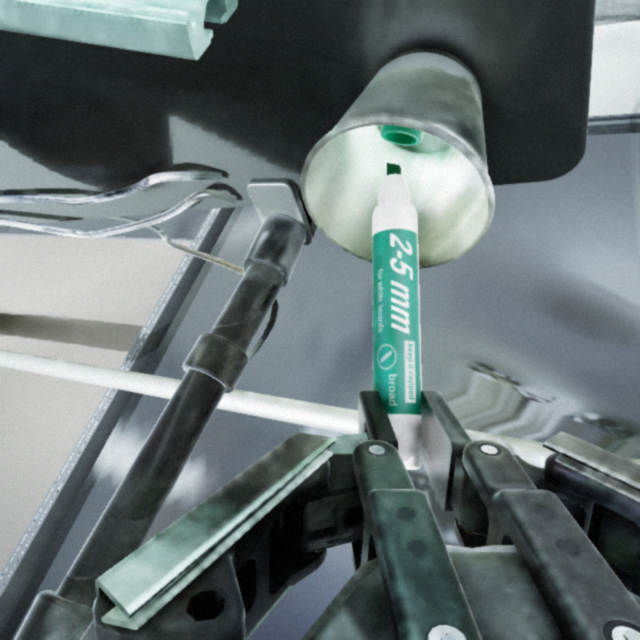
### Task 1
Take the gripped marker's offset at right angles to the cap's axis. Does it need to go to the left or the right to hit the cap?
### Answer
right
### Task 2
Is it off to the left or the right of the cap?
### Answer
left
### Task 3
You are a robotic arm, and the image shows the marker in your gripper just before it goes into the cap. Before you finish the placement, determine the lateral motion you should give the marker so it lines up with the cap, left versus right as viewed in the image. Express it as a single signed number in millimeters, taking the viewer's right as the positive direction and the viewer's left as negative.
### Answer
+1.3 mm
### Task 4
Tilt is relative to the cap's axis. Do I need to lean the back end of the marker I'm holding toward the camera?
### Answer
No.
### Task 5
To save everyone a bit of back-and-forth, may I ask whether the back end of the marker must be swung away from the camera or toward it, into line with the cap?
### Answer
Away
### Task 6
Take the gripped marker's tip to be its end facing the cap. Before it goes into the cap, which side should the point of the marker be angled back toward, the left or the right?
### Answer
It should be angled back toward the right.
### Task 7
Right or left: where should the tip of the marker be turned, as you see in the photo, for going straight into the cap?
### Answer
right
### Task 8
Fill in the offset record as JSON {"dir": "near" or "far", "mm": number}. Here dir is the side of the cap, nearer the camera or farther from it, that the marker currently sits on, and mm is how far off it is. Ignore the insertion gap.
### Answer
{"dir": "near", "mm": 4.6}
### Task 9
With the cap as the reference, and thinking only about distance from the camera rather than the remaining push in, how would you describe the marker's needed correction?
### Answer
Further from the camera
